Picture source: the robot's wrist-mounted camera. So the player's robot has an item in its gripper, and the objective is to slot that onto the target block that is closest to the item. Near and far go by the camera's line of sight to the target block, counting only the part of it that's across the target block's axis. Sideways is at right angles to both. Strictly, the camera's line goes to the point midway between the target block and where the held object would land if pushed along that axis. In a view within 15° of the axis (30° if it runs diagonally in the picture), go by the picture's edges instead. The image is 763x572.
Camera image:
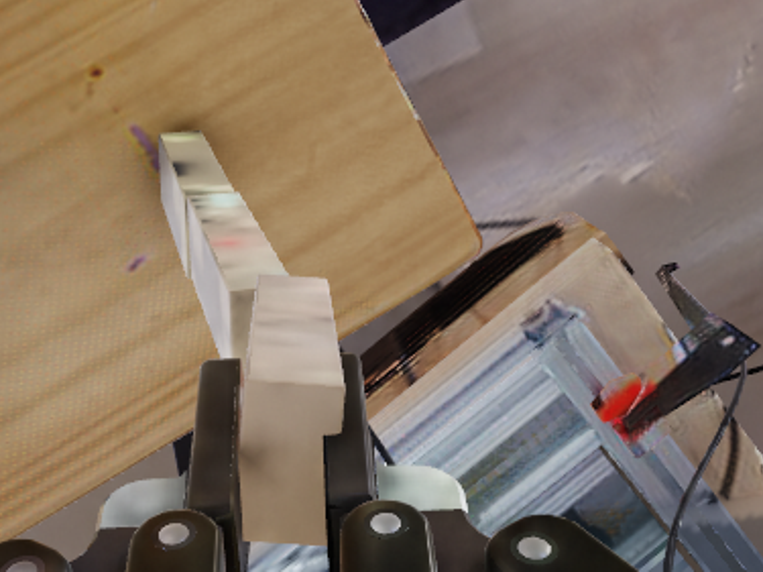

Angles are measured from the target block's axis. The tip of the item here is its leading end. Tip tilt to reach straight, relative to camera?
13° toward the camera.
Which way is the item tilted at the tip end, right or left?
Right
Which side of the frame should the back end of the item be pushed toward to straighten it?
Right
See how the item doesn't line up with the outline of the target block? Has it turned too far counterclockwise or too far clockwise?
clockwise
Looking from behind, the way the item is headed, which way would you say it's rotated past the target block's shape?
Clockwise.
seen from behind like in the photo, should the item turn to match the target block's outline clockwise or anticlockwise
anticlockwise
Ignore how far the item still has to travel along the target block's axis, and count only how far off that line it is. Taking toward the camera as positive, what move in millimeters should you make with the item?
-4.2 mm
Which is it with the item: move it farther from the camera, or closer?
Move it farther from the camera, 4.2 mm.
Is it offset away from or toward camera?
Toward
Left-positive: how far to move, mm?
5.5 mm
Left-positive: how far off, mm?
-5.5 mm
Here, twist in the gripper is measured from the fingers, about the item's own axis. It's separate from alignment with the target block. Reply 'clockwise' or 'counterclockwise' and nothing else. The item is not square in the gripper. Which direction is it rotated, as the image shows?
clockwise
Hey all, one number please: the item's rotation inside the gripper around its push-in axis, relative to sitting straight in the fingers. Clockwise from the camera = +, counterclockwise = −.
7°
